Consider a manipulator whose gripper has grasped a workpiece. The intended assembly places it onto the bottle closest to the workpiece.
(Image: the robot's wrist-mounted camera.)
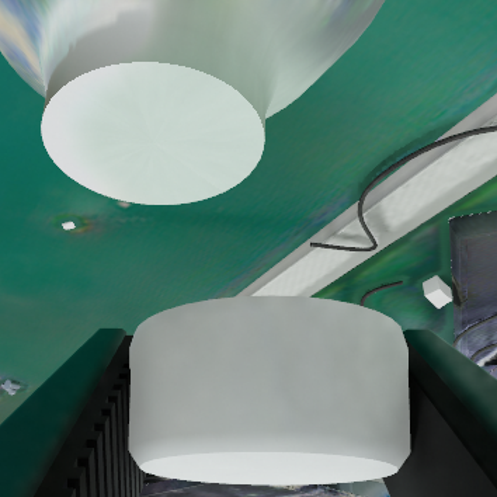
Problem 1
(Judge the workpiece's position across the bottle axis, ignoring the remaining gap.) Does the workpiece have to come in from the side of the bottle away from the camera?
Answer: Yes

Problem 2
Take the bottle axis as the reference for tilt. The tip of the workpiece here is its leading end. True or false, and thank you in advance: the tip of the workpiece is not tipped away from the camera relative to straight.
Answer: True

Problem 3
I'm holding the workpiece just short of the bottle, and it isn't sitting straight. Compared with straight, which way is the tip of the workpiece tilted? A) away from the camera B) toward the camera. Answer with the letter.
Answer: B
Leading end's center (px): (266, 341)
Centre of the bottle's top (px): (153, 143)
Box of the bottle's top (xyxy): [40, 61, 263, 204]
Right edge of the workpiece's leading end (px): (401, 344)
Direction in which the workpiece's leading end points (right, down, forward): [0.02, -0.96, 0.29]
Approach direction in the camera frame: [0.01, -0.92, 0.39]
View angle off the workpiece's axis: 73.1 deg
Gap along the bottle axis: 25 mm
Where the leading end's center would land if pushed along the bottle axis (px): (263, 181)
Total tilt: 6.1 deg
